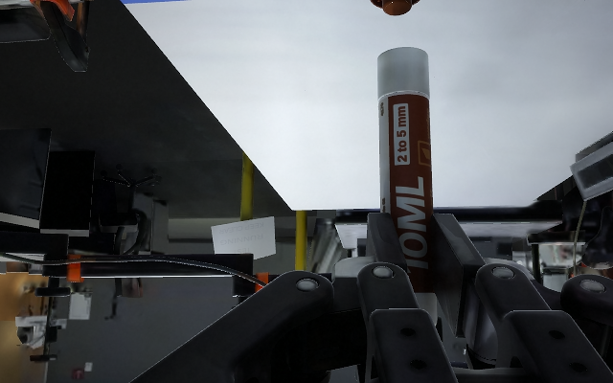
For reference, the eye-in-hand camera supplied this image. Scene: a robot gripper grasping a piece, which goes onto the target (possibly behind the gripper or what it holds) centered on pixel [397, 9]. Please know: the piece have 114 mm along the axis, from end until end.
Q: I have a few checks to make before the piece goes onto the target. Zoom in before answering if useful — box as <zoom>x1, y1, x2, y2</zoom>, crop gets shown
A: <zoom>270, 0, 480, 210</zoom>
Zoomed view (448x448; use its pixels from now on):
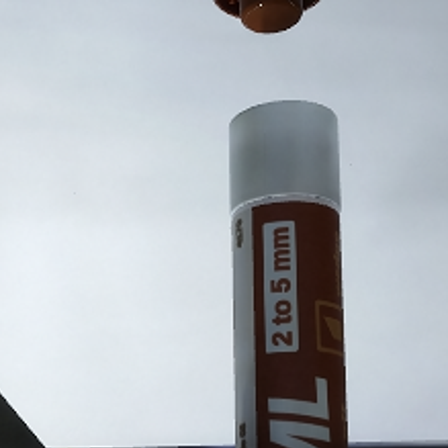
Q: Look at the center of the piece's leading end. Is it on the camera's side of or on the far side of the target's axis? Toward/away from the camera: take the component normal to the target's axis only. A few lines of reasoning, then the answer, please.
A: Leading end at (282, 123), target at (271, 19)
Gap along the axis ≈ 14.5 mm
Pushed straight on, it lands at (279, 44)
Its miss has a component of 25.3 px away from the camera
Scale that way ≈ 3.22 px/mm
Offset = 25.3 / 3.22 = 7.9 mm
Answer: far side
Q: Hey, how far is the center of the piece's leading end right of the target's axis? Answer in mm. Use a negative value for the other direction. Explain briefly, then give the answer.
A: Leading end at (282, 123), target at (271, 19)
Gap along the axis ≈ 14.5 mm
Pushed straight on, it lands at (279, 44)
Its miss has a component of 6.9 px right
Scale that way ≈ 6.19 px/mm
Offset = 6.9 / 6.19 = 1.1 mm
Answer: 1.1
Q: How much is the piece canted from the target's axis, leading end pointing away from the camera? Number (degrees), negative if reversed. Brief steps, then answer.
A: Leading end at (282, 123)
50 mm back along its center line: (290, 421)
If it were straight, that would be at (295, 420)
The difference has a component of 1.1 px away from the camera
At about 1.26 px/mm, that's 1.1 / 1.26 = 0.9 mm
Its back end leans asin(0.9 / 50) = 1° that way, so its leading end points towards the camera
Answer: -1
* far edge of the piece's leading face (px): (283, 146)
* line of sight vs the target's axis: 59°
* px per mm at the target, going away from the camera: 3.4
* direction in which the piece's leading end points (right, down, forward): [0.01, -0.98, 0.19]
